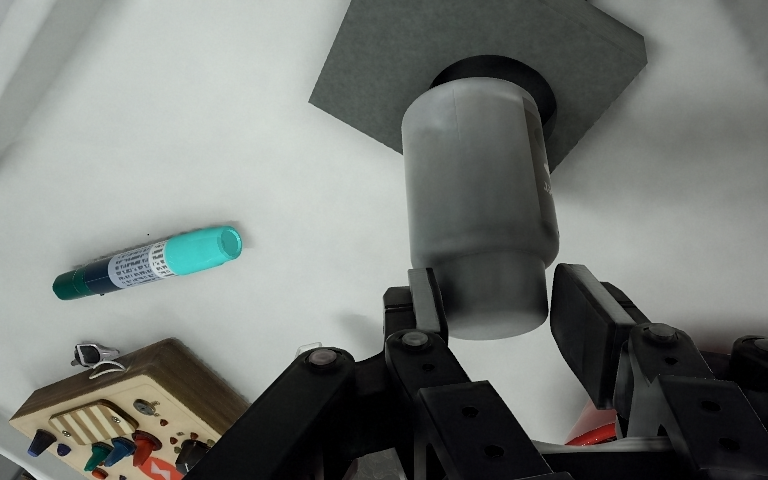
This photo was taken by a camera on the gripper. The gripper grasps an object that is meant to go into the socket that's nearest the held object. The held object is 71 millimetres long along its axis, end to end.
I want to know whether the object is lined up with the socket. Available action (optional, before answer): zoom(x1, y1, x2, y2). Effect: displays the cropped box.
zoom(230, 0, 660, 430)
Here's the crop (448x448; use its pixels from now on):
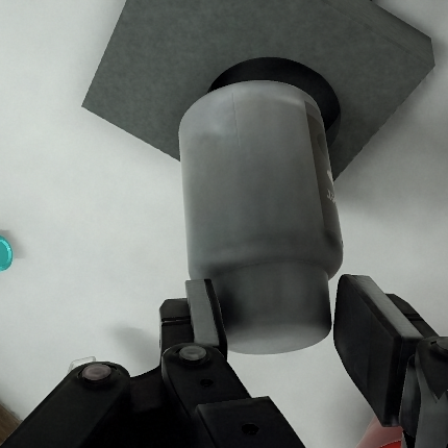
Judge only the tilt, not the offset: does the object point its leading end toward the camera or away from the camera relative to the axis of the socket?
Toward
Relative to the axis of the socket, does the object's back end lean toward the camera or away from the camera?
Away
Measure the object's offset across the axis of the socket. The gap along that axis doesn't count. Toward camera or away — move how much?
2.5 mm away from the camera.
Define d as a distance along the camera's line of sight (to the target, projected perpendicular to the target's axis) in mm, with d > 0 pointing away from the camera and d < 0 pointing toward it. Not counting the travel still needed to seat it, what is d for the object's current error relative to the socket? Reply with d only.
-2.5
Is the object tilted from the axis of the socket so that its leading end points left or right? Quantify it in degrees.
Left, 18°
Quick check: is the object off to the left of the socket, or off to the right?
It's off to the left.
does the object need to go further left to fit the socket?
no
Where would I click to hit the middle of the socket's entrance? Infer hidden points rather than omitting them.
(269, 118)
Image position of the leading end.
(248, 122)
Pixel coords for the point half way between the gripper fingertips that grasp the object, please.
(271, 310)
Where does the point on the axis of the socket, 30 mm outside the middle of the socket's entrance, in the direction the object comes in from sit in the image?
(256, 167)
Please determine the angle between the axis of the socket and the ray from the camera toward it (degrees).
29°
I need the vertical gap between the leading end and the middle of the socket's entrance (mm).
10.3 mm
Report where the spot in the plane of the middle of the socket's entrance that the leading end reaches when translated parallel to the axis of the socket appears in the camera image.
(253, 107)
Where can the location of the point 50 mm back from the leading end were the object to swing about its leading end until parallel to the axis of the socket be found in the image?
(219, 217)
